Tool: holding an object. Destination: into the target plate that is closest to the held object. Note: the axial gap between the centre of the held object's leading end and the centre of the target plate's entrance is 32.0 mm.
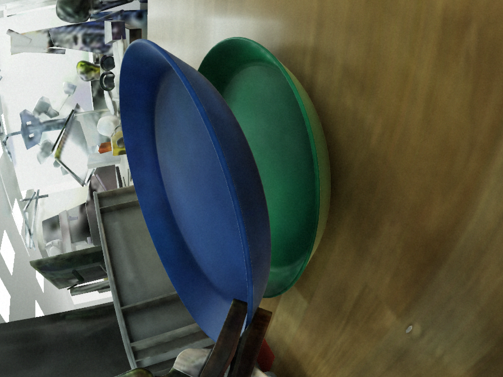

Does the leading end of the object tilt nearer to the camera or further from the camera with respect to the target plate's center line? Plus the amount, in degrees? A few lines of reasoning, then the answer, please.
If it were straight, the object would be seen about 71° from end-on
It's seen about 70° from end-on
Its tail end leans 71 - 70 = 1° nearer to the camera, so its leading end points further from the camera
Final answer: further, 1°
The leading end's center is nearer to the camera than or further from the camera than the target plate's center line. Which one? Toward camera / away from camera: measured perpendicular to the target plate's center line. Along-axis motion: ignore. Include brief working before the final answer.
Leading end at [198, 190], target plate at [229, 170]
Gap along the axis ≈ 32.0 mm
Pushed straight in, it lands at [244, 182]
Its miss has a component of 12.4 px nearer to the camera
Scale that way ≈ 0.65 px/mm
Offset = 12.4 / 0.65 = 19.1 mm
Final answer: nearer
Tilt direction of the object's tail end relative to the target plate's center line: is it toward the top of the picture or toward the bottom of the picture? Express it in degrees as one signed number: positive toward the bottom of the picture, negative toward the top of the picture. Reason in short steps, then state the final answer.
Leading end at [198, 190]
20 mm back along its center line: [168, 200]
If it were straight, that would be at [167, 195]
The difference has a component of 4.4 px toward the bottom of the picture
At about 1.67 px/mm, that's 4.4 / 1.67 = 2.6 mm
Its tail end leans asin(2.6 / 20) = 7° that way, so its leading end points toward the top of the picture
Final answer: 7
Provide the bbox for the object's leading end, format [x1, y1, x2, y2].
[155, 64, 273, 305]
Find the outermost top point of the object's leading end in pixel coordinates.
[164, 75]
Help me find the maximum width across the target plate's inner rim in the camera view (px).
258 px
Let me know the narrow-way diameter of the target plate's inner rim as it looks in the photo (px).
122 px
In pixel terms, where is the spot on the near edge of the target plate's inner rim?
[312, 154]
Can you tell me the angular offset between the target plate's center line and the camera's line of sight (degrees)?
65°
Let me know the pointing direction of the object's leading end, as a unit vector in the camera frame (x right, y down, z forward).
[0.89, -0.32, 0.33]
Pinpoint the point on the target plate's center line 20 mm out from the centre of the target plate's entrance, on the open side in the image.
[203, 174]
